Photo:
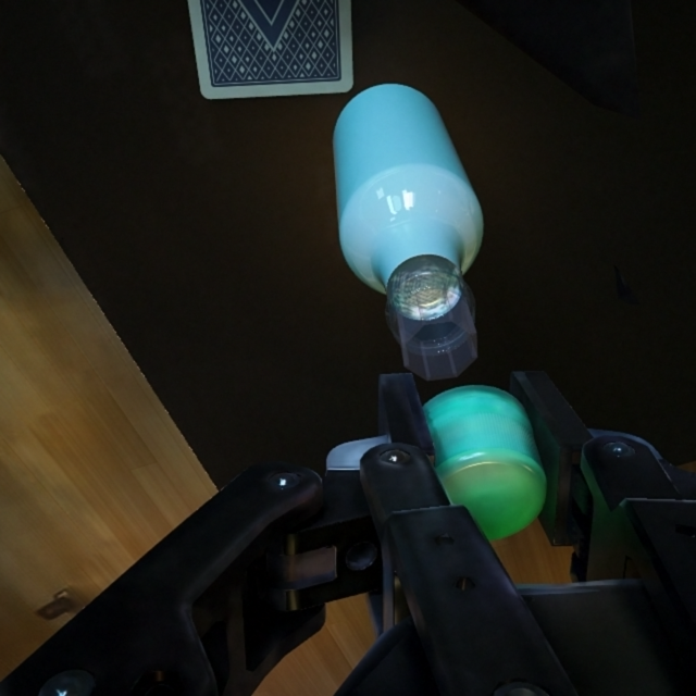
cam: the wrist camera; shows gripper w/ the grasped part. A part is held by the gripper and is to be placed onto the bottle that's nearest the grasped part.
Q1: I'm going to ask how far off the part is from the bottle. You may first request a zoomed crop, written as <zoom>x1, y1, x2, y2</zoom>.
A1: <zoom>290, 170, 650, 530</zoom>
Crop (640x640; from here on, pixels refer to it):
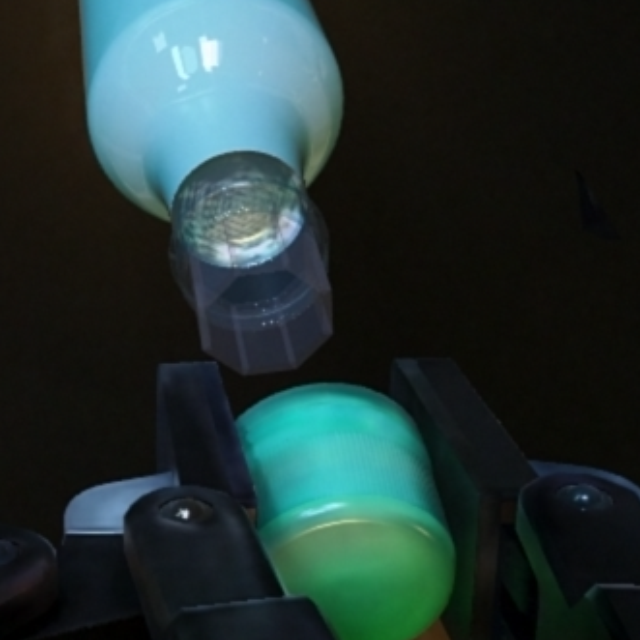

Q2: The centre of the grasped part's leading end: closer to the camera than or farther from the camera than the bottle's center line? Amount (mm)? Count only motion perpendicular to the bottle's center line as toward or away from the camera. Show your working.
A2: Leading end at (317, 465), bottle at (265, 320)
Gap along the axis ≈ 38.3 mm
Pushed straight on, it lands at (271, 288)
Its miss has a component of 29.1 px closer to the camera
Scale that way ≈ 5.63 px/mm
Offset = 29.1 / 5.63 = 5.2 mm
Answer: Closer, 5.2 mm

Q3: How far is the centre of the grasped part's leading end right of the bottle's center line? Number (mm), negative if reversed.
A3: 1.9

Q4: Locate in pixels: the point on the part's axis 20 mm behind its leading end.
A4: (346, 588)

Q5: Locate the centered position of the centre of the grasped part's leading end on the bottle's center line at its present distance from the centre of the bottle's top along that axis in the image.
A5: (309, 499)
